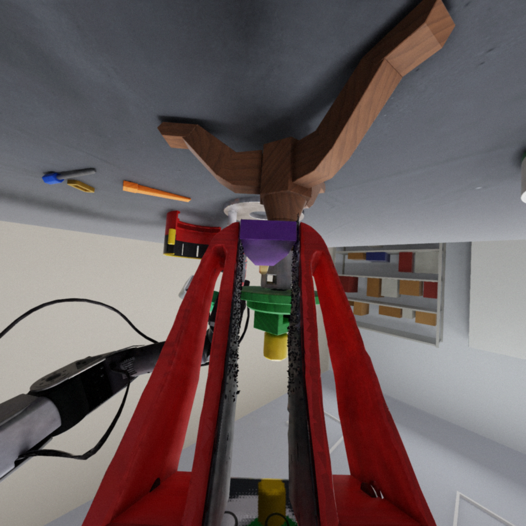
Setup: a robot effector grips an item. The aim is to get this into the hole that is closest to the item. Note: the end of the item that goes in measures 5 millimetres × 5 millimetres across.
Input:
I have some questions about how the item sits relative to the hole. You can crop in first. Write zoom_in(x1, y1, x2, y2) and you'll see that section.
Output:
zoom_in(200, 210, 300, 310)
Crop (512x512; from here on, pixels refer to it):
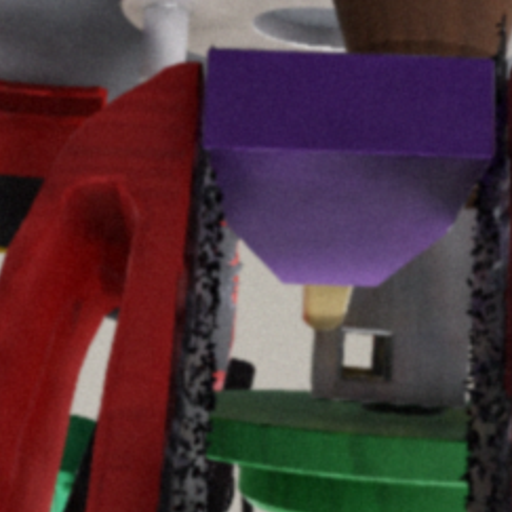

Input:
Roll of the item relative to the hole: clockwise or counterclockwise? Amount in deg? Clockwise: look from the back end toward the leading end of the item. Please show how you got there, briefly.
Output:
Across its leading end, its midline runs from [307, 310] to [338, 311]
Matched to the hole, that would run from [307, 309] to [338, 312]
So it's rolled about 2° counterclockwise
So: counterclockwise, 2°

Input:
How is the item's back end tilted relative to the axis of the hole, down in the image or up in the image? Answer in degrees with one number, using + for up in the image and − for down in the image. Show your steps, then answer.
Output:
Leading end at [322, 311]
50 mm back along its center line: [335, 210]
If it were straight, that would be at [334, 307]
The difference has a component of 97.2 px up in the image
At about 13.0 px/mm, that's 97.2 / 13.0 = 7.5 mm
Its back end leans asin(7.5 / 50) = 9° that way, so its leading end points down in the image
So: 9

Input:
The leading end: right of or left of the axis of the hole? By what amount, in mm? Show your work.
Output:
Leading end at [322, 311], hole at [365, 356]
Gap along the axis ≈ 4.4 mm
Pushed straight in, it lands at [322, 311]
Its miss has a component of 42.8 px left
Scale that way ≈ 7.81 px/mm
Offset = 42.8 / 7.81 = 5.5 mm
So: left, 5.5 mm

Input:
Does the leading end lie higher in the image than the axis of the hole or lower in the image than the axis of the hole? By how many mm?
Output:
higher, 5.7 mm

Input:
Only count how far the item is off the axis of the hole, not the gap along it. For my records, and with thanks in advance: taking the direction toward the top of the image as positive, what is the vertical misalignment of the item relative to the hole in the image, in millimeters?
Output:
+5.7 mm
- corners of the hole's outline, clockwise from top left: [343, 331], [389, 334], [386, 380], [340, 377]
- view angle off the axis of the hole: 4°
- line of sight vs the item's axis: 9°
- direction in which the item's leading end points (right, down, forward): [-0.02, 0.19, 0.98]
